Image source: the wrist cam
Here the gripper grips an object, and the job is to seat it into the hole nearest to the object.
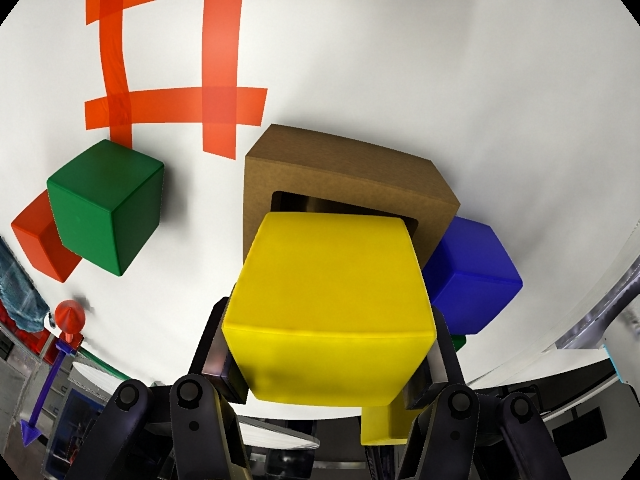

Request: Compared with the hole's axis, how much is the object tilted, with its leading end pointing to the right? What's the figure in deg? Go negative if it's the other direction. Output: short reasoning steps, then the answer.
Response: Leading end at (332, 264)
50 mm back along its center line: (330, 383)
If it were straight, that would be at (326, 386)
The difference has a component of 3.5 px to the right
At about 3.52 px/mm, that's 3.5 / 3.52 = 1.0 mm
Its back end leans asin(1.0 / 50) = 1° that way, so its leading end points to the left
=> -1
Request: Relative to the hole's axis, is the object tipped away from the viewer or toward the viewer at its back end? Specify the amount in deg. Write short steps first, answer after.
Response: Leading end at (332, 264)
50 mm back along its center line: (330, 383)
If it were straight, that would be at (326, 386)
The difference has a component of 3.2 px toward the viewer
At about 1.07 px/mm, that's 3.2 / 1.07 = 3.0 mm
Its back end leans asin(3.0 / 50) = 3° that way, so its leading end points away from the viewer
=> 3° toward
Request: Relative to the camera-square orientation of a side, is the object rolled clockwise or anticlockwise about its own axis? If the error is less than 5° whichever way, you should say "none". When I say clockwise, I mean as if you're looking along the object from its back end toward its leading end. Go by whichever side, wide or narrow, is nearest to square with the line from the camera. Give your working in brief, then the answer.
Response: Across its leading end, its midline runs from (271, 261) to (392, 267)
Square to the camera, that would run from (271, 263) to (392, 264)
So it's rolled about 3° clockwise
=> none
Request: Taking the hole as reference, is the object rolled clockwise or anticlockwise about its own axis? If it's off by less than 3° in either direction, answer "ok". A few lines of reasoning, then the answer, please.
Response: Across its leading end, its midline runs from (271, 261) to (392, 267)
Matched to the hole, that would run from (270, 253) to (389, 274)
So it's rolled about 10° anticlockwise
=> Anticlockwise
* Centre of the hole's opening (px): (333, 259)
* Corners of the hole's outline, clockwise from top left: (272, 188), (421, 220), (374, 306), (264, 287)
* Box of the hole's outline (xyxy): [264, 188, 421, 306]
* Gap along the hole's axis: 2.7 mm
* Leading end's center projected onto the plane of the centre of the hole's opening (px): (332, 260)
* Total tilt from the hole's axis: 4°
